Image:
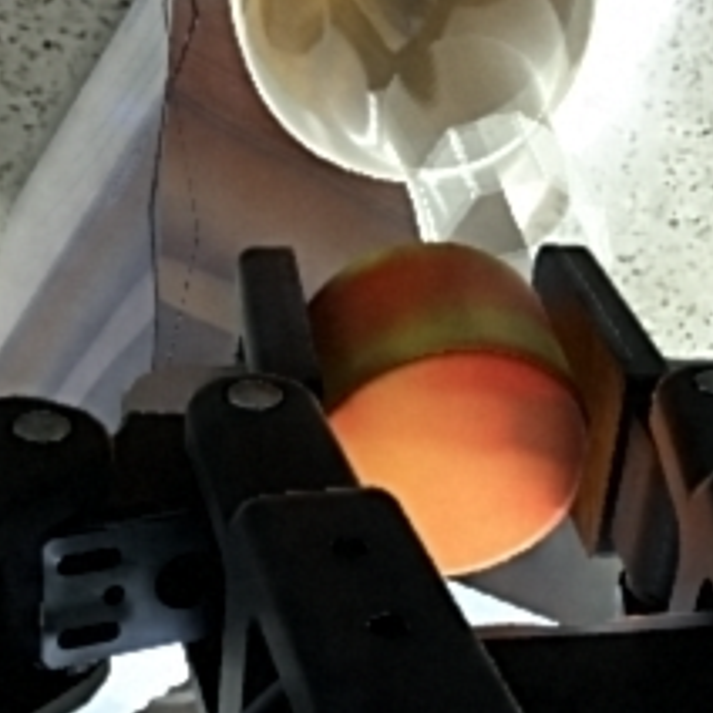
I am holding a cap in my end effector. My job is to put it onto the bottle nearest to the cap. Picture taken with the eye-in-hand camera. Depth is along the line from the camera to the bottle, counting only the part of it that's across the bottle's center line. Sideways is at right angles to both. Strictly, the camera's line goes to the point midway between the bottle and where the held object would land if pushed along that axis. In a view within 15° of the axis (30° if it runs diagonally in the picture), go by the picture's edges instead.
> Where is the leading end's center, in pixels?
(418, 350)
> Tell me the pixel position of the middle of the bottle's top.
(522, 256)
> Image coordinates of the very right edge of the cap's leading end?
(542, 308)
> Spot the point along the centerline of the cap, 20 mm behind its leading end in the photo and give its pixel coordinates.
(444, 456)
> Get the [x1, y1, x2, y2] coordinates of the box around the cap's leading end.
[288, 236, 545, 452]
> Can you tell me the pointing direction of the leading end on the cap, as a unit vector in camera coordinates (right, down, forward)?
[0.02, -0.38, 0.92]
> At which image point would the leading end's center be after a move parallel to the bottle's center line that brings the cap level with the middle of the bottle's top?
(394, 252)
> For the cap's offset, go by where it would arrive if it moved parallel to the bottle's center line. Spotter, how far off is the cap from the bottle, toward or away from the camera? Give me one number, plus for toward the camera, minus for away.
+6.9 mm
